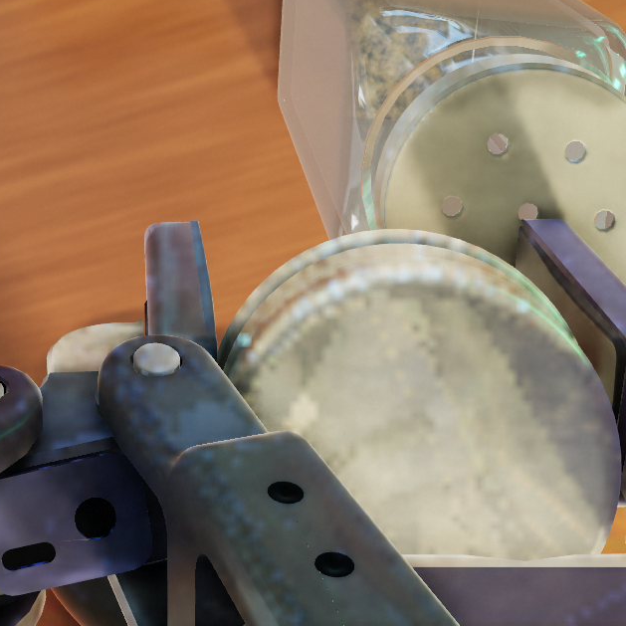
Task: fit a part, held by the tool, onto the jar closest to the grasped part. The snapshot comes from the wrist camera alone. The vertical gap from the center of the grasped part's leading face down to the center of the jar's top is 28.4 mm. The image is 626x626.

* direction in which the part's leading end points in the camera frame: [0.00, -0.18, 0.98]
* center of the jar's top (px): (527, 215)
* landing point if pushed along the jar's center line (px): (351, 313)

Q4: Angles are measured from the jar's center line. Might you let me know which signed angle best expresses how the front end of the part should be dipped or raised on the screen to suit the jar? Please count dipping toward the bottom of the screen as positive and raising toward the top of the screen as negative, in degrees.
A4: -7°

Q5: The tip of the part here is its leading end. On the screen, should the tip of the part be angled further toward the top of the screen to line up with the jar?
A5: Yes
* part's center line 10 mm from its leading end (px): (422, 461)

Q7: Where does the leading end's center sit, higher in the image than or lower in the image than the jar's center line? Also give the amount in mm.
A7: lower, 14.6 mm
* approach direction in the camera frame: [-0.01, -0.29, 0.96]
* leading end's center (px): (400, 421)
